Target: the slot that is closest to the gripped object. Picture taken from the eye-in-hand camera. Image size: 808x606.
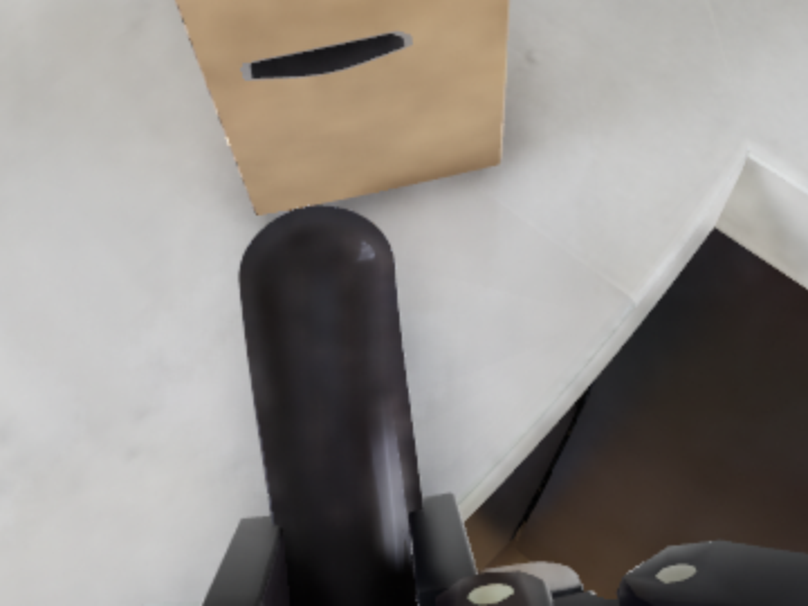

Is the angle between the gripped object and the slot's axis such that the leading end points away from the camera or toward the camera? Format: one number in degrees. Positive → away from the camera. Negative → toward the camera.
-6

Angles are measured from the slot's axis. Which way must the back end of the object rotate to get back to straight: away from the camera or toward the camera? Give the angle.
Toward the camera, 6°

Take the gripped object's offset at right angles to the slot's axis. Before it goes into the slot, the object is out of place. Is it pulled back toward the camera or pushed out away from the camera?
Pushed out

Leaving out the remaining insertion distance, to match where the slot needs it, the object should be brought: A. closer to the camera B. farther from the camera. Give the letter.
A
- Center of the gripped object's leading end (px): (307, 209)
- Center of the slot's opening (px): (327, 60)
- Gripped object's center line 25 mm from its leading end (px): (329, 351)
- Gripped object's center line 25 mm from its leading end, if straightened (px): (331, 346)
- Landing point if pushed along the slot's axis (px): (292, 120)
